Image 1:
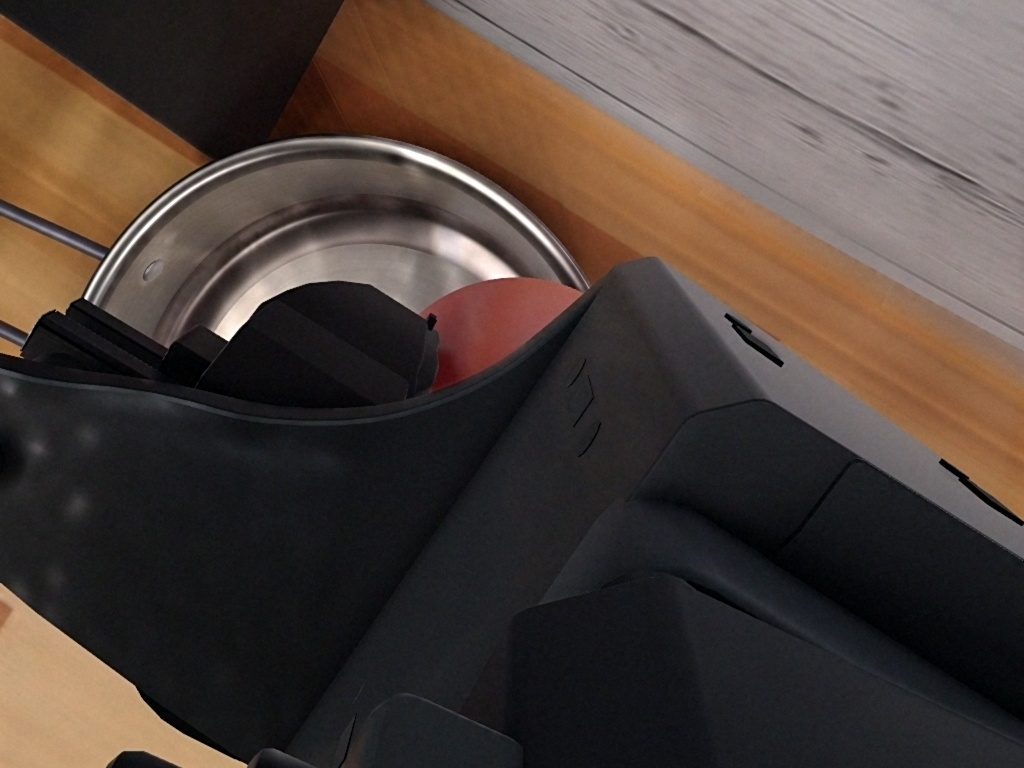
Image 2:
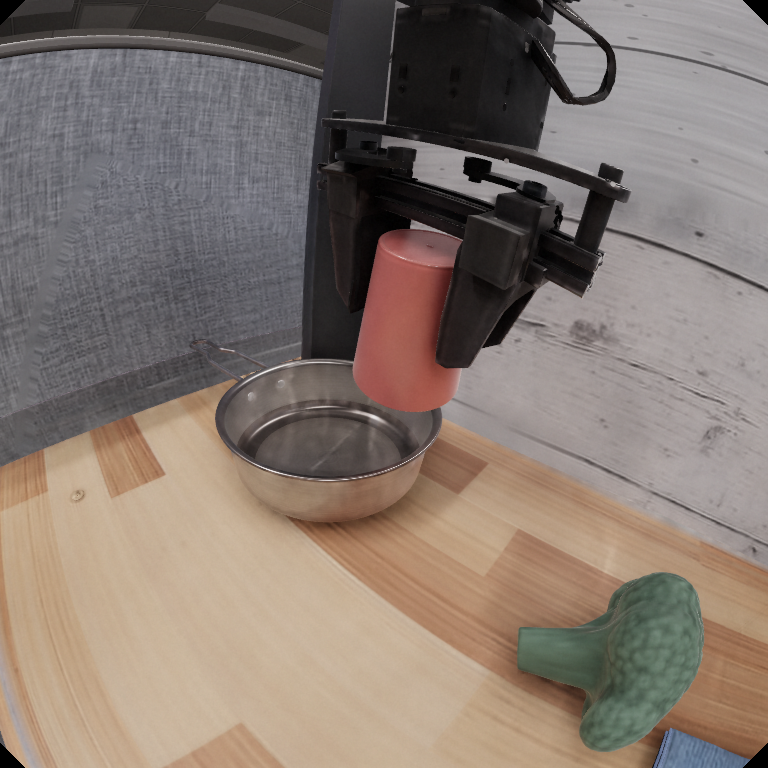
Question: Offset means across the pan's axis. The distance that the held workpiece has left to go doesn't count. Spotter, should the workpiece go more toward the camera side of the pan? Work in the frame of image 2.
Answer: No

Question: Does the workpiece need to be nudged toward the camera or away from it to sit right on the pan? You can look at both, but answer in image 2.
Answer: Away from it

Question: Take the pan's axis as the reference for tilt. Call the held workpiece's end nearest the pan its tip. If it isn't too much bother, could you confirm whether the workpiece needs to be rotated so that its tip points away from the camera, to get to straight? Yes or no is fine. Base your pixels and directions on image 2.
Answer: No

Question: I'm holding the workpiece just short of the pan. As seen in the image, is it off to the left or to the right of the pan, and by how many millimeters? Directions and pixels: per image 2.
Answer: To the right, 31.0 mm
